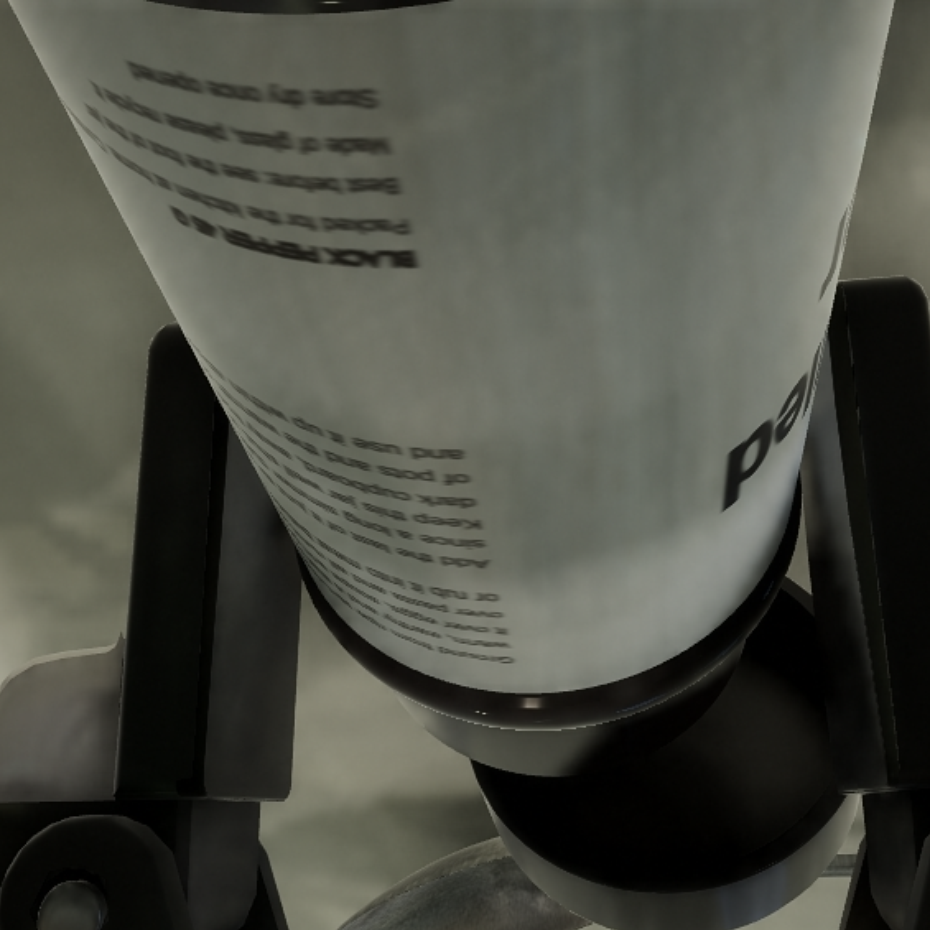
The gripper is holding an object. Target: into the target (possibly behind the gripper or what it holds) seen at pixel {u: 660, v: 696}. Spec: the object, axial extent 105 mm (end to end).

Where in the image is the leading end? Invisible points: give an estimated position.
x=557, y=592

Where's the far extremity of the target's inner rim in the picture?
x=629, y=557

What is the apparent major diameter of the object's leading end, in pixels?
380

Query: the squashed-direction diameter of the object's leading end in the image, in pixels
335

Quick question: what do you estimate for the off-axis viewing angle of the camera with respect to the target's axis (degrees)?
32

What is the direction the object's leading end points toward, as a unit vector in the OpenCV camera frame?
[0.11, 0.51, 0.85]

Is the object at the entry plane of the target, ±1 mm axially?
No

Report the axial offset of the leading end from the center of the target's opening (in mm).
16

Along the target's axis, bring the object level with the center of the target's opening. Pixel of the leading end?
x=576, y=674

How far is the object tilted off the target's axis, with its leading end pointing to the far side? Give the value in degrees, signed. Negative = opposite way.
10

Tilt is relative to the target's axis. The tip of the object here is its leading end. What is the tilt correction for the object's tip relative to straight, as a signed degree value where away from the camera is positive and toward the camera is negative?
-10°

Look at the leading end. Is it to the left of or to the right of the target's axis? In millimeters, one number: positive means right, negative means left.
-9

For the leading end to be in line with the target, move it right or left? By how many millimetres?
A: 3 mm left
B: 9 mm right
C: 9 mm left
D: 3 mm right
B

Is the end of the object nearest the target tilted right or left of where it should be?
left

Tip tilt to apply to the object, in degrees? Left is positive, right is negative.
-3°

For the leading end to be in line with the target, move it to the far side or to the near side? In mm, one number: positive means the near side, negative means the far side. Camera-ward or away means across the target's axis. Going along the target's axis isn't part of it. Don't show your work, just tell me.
5

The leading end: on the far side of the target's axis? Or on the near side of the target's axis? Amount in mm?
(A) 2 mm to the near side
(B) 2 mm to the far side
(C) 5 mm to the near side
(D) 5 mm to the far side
D
